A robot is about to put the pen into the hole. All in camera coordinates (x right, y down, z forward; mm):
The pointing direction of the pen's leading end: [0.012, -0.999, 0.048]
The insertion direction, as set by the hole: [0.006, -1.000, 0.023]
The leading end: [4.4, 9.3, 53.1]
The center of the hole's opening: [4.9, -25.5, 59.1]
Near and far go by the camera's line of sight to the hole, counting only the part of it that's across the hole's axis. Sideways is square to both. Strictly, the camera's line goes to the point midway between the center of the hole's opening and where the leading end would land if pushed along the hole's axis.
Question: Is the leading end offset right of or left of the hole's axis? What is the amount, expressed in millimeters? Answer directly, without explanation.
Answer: 0.2 mm right

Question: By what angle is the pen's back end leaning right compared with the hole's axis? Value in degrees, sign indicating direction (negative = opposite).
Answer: -0.2

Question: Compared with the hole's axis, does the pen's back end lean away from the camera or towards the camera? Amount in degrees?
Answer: 1.5 degrees towards

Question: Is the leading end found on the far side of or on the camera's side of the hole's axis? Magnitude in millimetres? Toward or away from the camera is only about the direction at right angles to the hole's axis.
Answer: 5.3 mm to the camera's side
